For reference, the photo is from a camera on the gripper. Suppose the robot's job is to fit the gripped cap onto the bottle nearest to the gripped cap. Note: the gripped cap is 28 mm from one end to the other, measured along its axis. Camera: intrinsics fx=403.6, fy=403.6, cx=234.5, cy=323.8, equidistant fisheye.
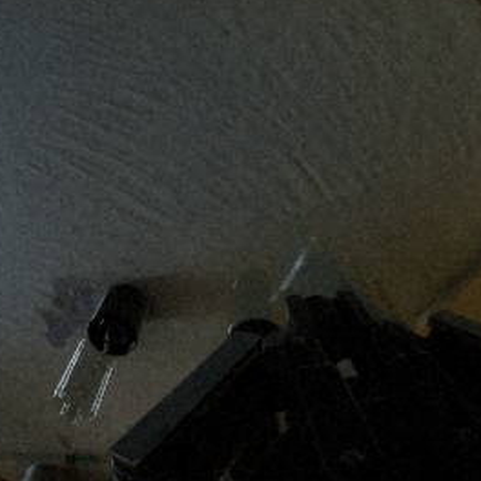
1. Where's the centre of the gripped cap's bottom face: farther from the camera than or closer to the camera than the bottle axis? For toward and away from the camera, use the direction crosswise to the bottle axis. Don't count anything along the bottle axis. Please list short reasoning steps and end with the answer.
Leading end at x=314, y=313, bottle at x=308, y=294
Gap along the axis ≈ 12.2 mm
Pushed straight on, it lands at x=310, y=299
Its miss has a component of 6.1 px farther from the camera
Scale that way ≈ 1.77 px/mm
Offset = 6.1 / 1.77 = 3.4 mm
=> Farther
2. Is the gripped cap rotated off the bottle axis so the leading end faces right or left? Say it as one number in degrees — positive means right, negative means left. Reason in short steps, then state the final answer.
Leading end at x=314, y=313
20 mm back along its center line: x=323, y=339
If it were straight, that would be at x=321, y=339
The difference has a component of 1.7 px right
At about 2.38 px/mm, that's 1.7 / 2.38 = 0.7 mm
Its tail end leans asin(0.7 / 20) = 2° that way, so its leading end points left
=> -2
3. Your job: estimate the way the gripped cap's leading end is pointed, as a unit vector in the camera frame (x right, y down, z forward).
[-0.03, -0.56, 0.83]
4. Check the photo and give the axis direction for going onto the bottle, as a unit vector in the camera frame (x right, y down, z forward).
[0.01, -0.56, 0.83]
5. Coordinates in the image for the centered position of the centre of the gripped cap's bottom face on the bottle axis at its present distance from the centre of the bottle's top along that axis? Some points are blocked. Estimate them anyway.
x=312, y=307
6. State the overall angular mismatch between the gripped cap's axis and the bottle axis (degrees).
2
